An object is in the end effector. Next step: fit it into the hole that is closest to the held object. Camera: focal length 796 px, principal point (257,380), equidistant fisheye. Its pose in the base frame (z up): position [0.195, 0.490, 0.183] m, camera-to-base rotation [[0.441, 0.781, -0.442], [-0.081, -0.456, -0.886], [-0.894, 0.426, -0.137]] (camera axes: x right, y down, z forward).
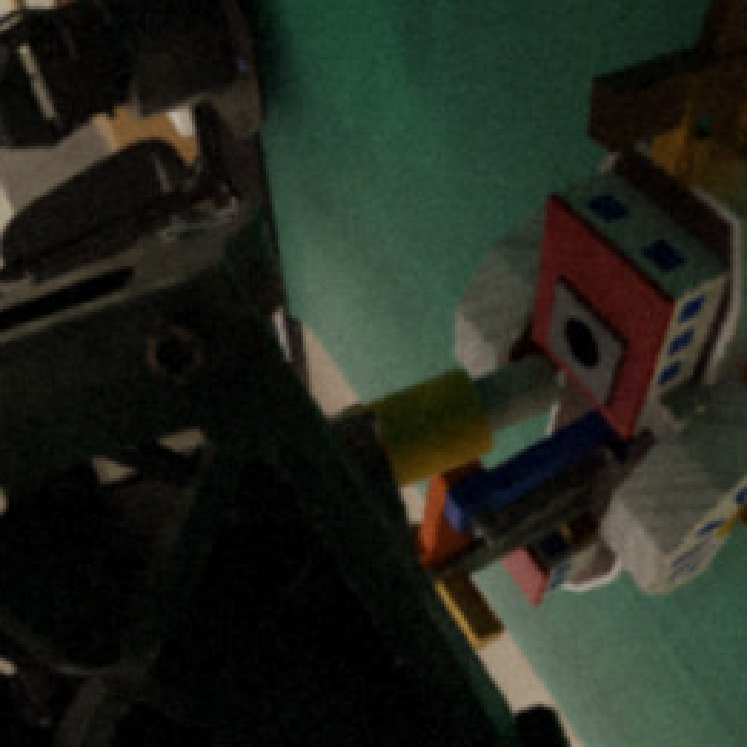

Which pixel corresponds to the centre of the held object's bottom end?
(550,378)
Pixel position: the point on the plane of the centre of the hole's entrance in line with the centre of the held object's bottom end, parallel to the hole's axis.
(601,349)
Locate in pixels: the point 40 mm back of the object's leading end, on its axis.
(402,438)
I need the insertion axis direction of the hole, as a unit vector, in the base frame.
[0.00, 0.00, -1.00]
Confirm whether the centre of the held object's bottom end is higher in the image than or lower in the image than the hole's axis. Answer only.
Lower
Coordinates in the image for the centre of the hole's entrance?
(581,343)
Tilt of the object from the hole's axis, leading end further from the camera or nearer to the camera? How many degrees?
Nearer, 8 deg
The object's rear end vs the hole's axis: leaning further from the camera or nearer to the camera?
Further
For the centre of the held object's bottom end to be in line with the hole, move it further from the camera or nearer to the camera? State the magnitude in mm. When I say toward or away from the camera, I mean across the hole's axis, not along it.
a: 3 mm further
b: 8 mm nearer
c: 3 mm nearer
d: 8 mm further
d
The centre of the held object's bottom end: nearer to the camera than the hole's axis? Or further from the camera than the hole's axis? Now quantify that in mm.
Nearer, 8 mm
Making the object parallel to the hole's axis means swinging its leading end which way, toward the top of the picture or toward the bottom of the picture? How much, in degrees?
Up, 6 deg
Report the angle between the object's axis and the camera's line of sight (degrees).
71 deg
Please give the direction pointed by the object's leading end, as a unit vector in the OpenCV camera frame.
[0.93, -0.36, -0.02]
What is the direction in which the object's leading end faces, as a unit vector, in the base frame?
[0.14, 0.11, -0.98]
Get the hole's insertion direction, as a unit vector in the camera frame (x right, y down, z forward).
[0.89, -0.43, 0.14]
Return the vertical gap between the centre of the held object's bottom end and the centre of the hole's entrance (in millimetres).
17 mm
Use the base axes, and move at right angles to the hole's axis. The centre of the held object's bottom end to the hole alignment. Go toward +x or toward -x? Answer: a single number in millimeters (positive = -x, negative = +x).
6
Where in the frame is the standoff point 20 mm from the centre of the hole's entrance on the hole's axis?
(522,375)
